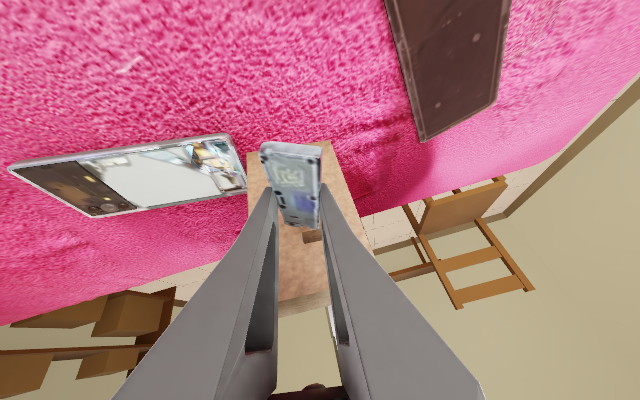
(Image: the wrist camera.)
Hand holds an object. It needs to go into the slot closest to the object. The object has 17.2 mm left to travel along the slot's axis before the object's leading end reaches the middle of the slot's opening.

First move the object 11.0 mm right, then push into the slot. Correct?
No. Tilt the object's rear end 6° away from the camera, pivoting on its leading end. Twist it 22° counterclockwise, as seen from its rear end. Then make that move, and push it straight in.

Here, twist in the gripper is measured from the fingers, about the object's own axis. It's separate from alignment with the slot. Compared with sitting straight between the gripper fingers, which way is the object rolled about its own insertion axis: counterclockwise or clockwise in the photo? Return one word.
clockwise

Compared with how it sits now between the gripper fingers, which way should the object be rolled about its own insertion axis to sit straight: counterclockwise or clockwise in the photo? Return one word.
counterclockwise
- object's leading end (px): (302, 224)
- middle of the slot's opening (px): (320, 234)
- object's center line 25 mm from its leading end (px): (298, 205)
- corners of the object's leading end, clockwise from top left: (288, 219), (317, 223), (316, 230), (286, 226)
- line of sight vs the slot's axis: 26°
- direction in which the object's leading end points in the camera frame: [0.00, 0.49, 0.87]
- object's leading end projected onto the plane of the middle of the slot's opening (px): (304, 237)
